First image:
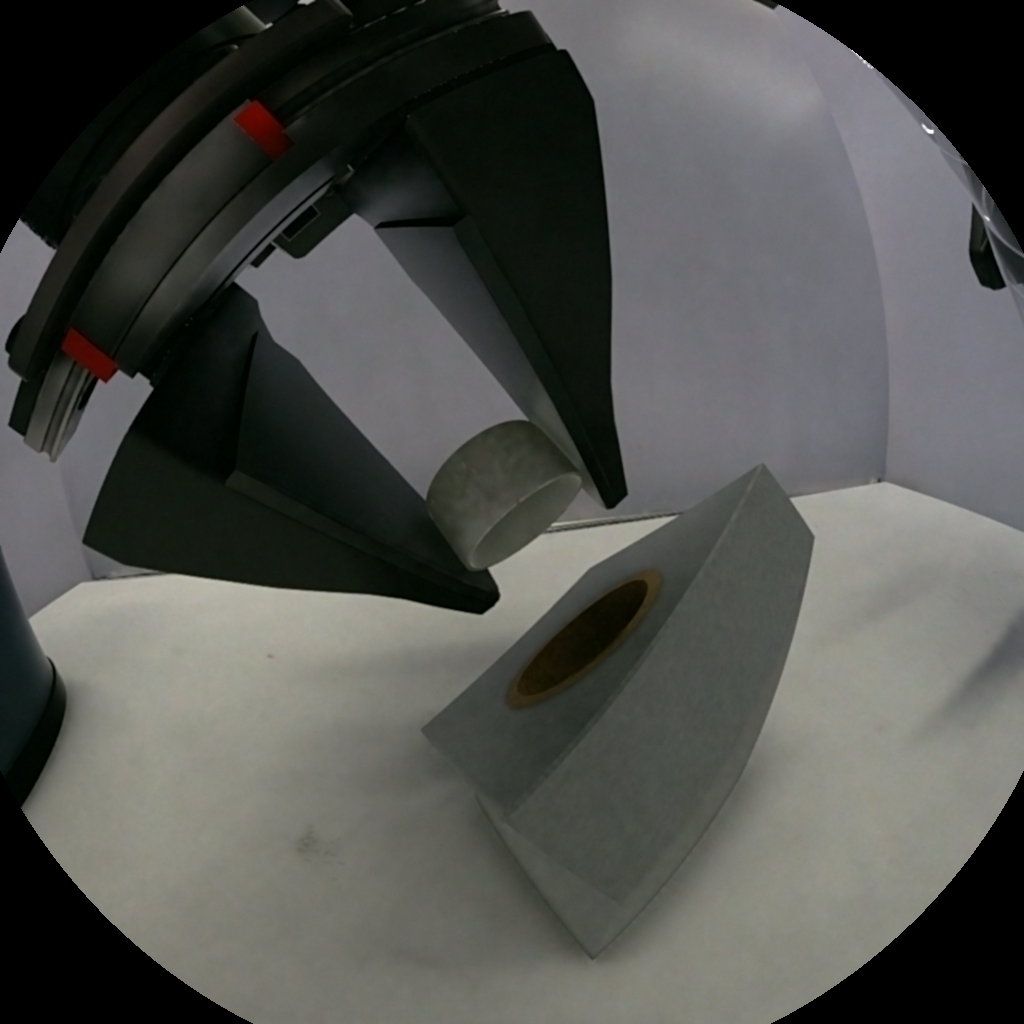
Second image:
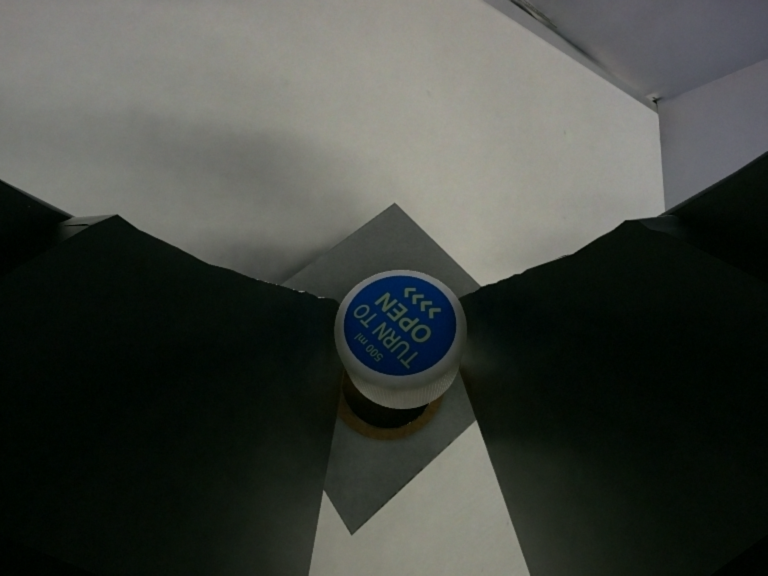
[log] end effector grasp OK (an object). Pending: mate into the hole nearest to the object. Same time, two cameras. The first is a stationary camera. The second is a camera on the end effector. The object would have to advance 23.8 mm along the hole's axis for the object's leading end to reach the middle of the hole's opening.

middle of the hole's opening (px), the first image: [580, 635]
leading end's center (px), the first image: [527, 524]
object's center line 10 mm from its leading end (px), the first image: [498, 488]
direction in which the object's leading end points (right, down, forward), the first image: [0.60, 0.74, -0.31]
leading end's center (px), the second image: [401, 349]
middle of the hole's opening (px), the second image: [385, 374]
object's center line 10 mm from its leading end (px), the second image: [400, 332]
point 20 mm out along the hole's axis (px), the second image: [379, 365]
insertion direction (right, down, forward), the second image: [0.08, 0.37, 0.93]
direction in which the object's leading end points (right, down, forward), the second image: [0.08, 0.56, 0.82]
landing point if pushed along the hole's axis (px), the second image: [403, 362]
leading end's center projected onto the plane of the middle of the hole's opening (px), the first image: [603, 611]

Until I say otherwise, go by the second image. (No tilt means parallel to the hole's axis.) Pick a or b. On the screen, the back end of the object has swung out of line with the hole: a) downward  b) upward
b

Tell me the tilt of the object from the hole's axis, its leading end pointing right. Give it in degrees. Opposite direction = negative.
0

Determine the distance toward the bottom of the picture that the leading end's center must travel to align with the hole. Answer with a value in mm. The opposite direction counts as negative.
+3.7

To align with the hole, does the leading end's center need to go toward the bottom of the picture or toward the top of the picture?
down

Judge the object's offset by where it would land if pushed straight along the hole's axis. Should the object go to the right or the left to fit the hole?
It should go to the left.

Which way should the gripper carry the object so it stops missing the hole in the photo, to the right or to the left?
It should carry it to the left.

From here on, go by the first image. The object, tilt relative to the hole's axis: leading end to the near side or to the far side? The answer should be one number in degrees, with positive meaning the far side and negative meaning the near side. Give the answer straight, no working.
-12

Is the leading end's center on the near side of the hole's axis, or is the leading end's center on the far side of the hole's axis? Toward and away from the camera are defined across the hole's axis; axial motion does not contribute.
far side

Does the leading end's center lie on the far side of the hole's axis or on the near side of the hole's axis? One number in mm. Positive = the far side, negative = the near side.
+2.5
